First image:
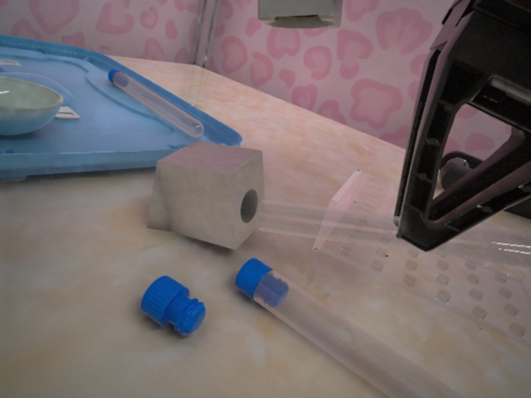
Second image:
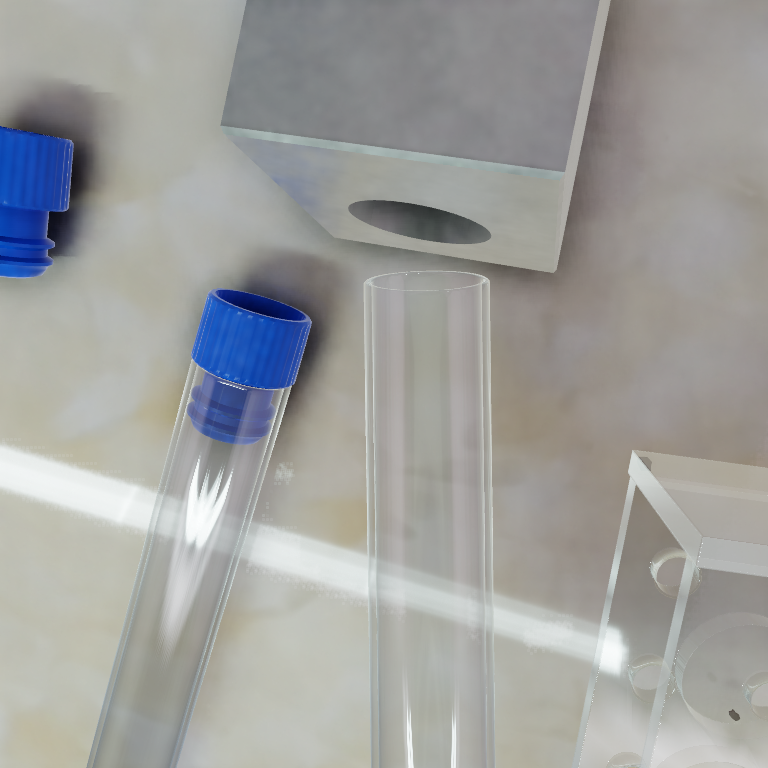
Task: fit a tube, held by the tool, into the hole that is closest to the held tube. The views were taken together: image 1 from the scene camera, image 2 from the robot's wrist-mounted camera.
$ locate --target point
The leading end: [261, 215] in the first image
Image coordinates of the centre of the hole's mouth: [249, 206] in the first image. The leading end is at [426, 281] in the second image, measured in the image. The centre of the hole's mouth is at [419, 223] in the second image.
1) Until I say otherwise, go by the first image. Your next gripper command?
Tilt the tube's back end 5° toward the bottom of the picture and 11° nearer to the camera, pivoting on its leading end. Move the tube 2.9 mm toward the top of the picture and 3.5 mm nearer to the camera. Then slide it straight in.
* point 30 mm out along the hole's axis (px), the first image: [306, 218]
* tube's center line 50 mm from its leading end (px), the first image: [366, 228]
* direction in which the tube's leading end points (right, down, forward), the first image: [-0.96, -0.12, 0.24]
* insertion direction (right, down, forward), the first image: [-0.89, -0.19, 0.42]
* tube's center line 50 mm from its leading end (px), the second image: [432, 699]
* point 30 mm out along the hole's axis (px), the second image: [367, 477]
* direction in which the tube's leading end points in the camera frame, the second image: [-0.01, -1.00, 0.03]
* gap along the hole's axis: 5.8 mm
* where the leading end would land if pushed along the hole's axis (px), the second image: [435, 234]
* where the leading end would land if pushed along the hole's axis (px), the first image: [251, 212]
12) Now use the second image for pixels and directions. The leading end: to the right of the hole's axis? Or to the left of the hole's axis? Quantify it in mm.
right, 2.2 mm
